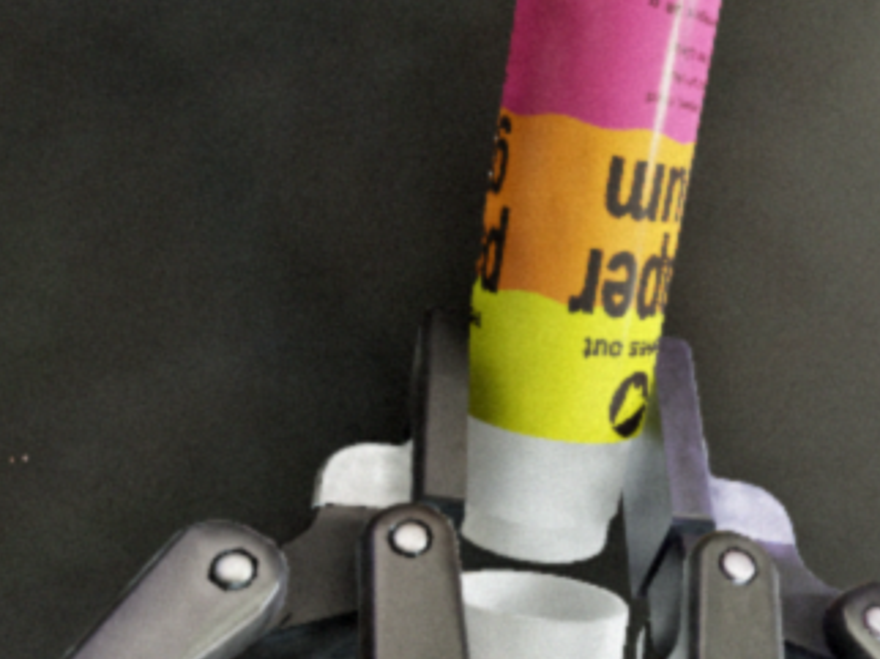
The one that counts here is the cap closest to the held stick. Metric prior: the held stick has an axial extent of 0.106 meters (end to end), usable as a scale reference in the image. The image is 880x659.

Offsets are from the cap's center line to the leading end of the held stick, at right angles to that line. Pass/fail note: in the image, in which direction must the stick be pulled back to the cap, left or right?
Right
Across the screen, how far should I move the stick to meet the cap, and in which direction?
3 mm to the right
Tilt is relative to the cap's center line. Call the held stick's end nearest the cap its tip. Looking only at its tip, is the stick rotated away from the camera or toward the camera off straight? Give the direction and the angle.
Away from the camera, 11°
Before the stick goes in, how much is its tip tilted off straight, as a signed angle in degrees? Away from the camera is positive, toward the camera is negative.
+11°
